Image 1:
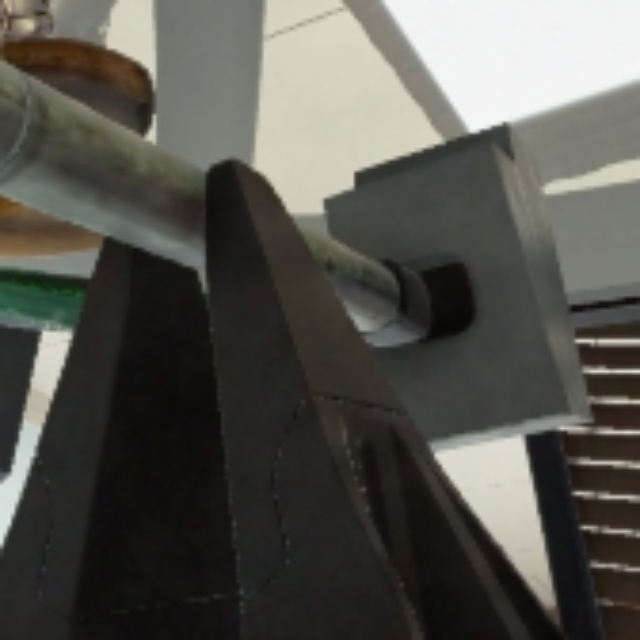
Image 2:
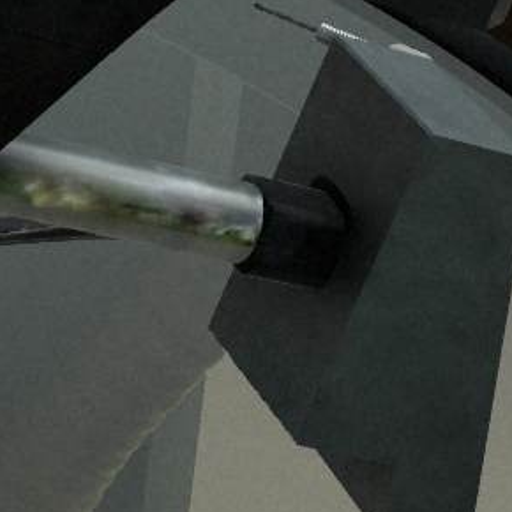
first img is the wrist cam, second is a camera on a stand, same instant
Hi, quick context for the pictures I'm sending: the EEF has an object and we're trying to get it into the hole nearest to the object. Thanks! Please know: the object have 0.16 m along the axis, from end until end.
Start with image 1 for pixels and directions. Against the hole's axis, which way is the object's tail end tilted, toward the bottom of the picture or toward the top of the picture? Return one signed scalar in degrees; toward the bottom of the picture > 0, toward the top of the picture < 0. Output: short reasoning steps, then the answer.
Leading end at (397, 310)
50 mm back along its center line: (273, 254)
If it were straight, that would be at (274, 260)
The difference has a component of 5.6 px toward the top of the picture
At about 6.5 px/mm, that's 5.6 / 6.5 = 0.9 mm
Its tail end leans asin(0.9 / 50) = 1° that way, so its leading end points toward the bottom of the picture
Final answer: -1

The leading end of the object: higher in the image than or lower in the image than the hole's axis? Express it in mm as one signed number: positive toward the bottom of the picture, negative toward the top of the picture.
4.9

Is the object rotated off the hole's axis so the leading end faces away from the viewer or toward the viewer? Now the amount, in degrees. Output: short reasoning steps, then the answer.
If it were straight, the object would be seen about 24° from end-on
It's seen about 24° from end-on
Its tail end leans 24 - 24 = 0°
Final answer: 0°

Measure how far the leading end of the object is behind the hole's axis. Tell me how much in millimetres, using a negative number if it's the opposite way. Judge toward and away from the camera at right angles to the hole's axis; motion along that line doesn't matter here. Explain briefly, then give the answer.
Image 1: leading end at (397, 310), hole at (428, 297)
Image 2: leading end at (322, 241), hole at (317, 235)
Let g be the gap along the axis, d the offset away from image 1's camera, and s the offset downward in image 1
s ≈ 4.9 mm
In image 1 it looks 4.5 mm out along the axis: 0.38 g + 0.93 d - 0.03 s = 4.5
In image 2 it looks -1.1 mm out along the axis: 0.87 g - 0.27 d - 0.41 s = -1.1
Solving: g = 2.3 mm, d = 4.1 mm
Final answer: 4.1
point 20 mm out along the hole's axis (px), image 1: (389, 279)
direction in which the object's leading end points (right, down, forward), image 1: [0.52, 0.34, 0.78]
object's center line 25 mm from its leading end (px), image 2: (183, 210)
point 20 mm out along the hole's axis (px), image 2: (208, 208)
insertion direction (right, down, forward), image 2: [0.86, 0.21, 0.47]
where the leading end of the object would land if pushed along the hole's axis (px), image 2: (335, 244)
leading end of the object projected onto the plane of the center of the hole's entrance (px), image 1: (402, 312)
